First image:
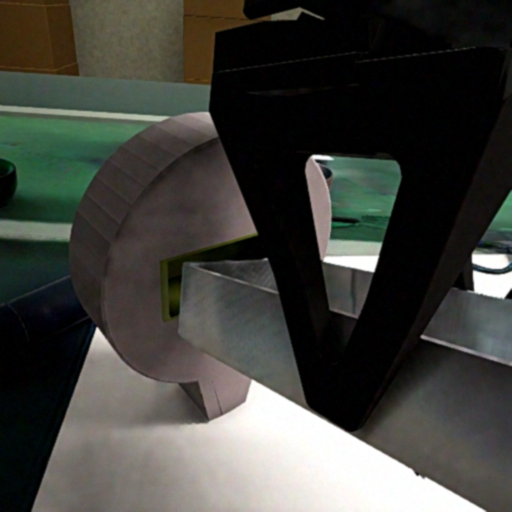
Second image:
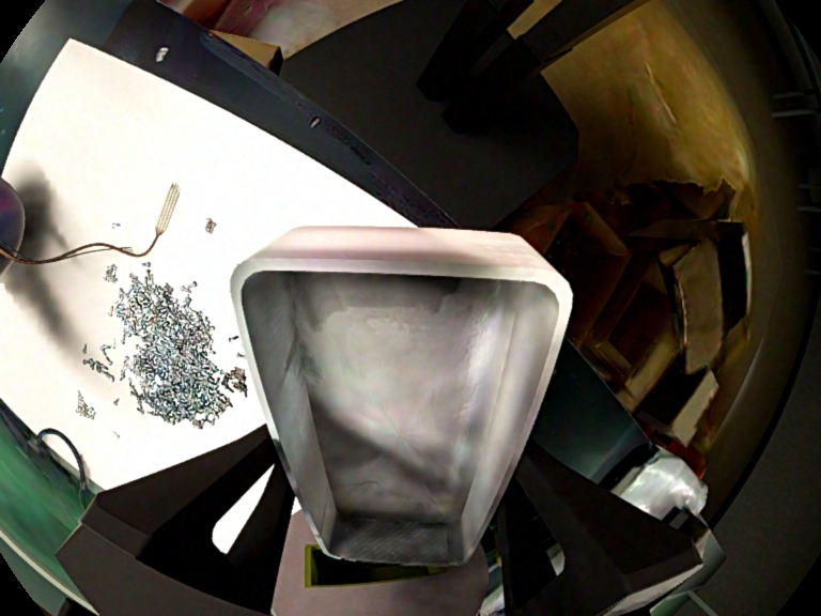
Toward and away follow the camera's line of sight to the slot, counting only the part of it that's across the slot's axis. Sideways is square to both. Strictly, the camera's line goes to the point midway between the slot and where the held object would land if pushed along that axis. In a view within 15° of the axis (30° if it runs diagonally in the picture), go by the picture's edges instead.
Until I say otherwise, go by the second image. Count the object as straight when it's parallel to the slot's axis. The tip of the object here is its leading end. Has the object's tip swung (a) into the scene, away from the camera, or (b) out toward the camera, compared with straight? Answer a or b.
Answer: a
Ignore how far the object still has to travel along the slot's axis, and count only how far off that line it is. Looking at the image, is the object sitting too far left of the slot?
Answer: No
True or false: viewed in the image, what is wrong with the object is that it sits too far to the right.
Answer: True
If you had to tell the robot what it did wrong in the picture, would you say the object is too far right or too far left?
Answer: I'd say it's too far right.
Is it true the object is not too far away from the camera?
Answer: Yes
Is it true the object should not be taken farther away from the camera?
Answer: No
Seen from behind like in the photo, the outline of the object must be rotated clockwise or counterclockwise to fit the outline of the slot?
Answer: counterclockwise
